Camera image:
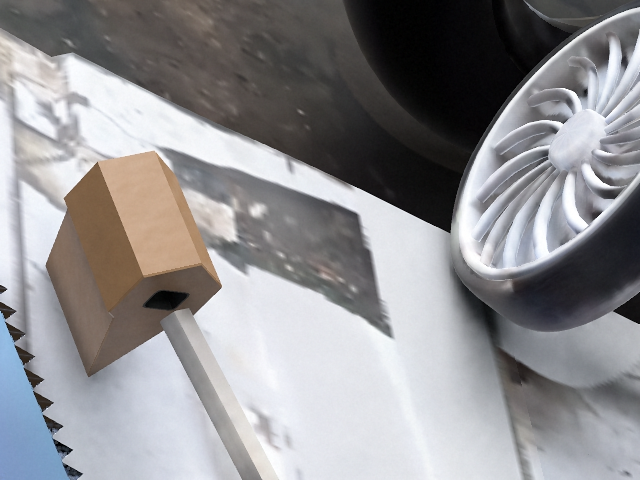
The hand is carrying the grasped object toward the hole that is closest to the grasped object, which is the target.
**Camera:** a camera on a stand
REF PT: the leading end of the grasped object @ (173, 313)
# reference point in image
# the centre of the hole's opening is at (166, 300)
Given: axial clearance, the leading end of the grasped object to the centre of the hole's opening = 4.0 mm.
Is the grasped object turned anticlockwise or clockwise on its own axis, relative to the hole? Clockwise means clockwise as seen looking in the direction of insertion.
clockwise
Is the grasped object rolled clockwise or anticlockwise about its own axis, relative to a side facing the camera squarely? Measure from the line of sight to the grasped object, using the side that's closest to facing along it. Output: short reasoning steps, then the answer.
Across its leading end, its midline runs from (165, 319) to (181, 307)
Square to the camera, that would run from (163, 318) to (183, 308)
So it's rolled about 28° anticlockwise
=> anticlockwise
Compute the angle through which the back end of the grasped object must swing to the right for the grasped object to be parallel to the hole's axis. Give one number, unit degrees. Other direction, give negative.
-5
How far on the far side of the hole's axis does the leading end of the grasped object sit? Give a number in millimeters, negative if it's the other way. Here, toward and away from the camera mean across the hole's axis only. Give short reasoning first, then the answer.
Leading end at (173, 313), hole at (166, 300)
Gap along the axis ≈ 4.0 mm
Pushed straight in, it lands at (169, 302)
Its miss has a component of 2.8 px further from the camera
Scale that way ≈ 1.72 px/mm
Offset = 2.8 / 1.72 = 1.6 mm
=> 1.6
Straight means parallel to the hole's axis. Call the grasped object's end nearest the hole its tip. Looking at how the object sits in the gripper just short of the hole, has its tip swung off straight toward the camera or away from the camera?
Its tip has swung 13° toward the camera.
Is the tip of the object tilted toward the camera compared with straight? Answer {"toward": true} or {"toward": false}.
{"toward": true}
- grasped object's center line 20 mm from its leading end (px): (205, 374)
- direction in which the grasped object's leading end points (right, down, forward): [-0.47, -0.84, 0.26]
